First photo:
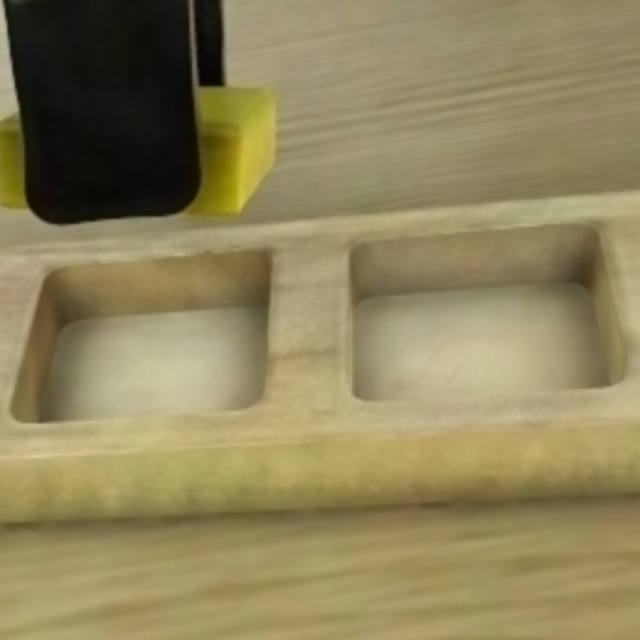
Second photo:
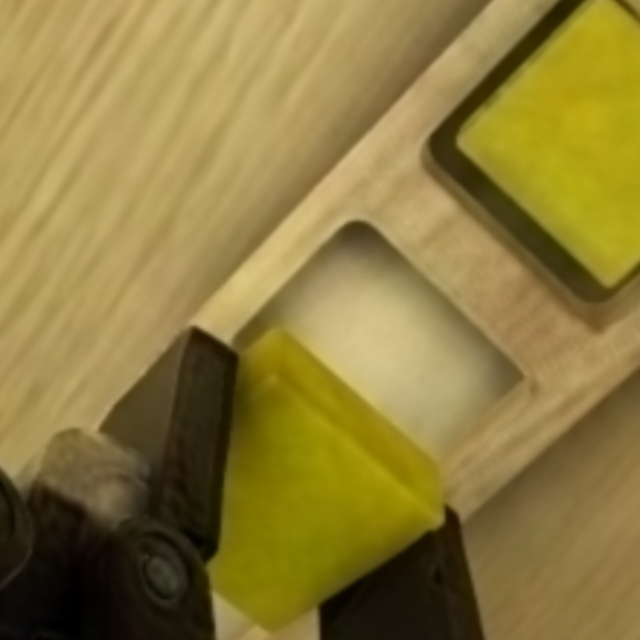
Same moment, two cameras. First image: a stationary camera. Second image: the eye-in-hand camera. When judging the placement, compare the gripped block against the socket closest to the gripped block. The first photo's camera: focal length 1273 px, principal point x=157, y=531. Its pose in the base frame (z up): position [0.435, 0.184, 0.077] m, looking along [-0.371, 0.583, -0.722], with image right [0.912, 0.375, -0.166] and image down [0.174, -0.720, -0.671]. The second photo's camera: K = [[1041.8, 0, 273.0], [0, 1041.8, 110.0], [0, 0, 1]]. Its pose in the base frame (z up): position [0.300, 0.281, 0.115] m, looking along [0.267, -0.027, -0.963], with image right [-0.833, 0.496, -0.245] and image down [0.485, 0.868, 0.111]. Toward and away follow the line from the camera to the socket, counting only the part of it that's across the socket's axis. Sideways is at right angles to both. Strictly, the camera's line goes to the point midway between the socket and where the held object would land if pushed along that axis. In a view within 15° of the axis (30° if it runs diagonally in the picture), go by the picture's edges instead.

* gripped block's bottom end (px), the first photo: x=144, y=186
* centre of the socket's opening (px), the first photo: x=145, y=331
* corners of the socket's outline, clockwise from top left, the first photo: x=46, y=264, x=273, y=246, x=263, y=409, x=4, y=424
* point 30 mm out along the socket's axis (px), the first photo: x=108, y=162
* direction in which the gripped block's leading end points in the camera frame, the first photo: [0.02, 0.88, 0.47]
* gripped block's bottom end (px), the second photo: x=277, y=455
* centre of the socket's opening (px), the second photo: x=364, y=379
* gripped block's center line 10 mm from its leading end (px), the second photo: x=272, y=511
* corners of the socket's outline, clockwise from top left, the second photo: x=356, y=209, x=542, y=390, x=371, y=543, x=200, y=369
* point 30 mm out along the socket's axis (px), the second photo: x=328, y=461
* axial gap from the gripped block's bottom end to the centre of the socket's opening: 28.7 mm
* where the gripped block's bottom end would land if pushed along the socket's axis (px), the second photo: x=319, y=379
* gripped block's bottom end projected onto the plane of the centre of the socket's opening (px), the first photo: x=176, y=349
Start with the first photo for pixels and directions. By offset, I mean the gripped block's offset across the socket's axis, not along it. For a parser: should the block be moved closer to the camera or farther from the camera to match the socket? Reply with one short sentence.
It should be moved farther from the camera.
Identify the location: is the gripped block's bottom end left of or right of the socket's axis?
right
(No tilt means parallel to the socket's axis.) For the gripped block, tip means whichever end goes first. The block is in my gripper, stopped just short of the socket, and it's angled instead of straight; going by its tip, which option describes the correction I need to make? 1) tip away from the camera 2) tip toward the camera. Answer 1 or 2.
1
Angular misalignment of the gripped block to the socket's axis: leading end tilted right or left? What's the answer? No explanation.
left
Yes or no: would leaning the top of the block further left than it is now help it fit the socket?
yes
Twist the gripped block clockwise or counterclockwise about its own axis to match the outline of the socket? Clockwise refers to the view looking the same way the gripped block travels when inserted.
counterclockwise
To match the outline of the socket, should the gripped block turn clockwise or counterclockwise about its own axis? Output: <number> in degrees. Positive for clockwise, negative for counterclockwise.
-6
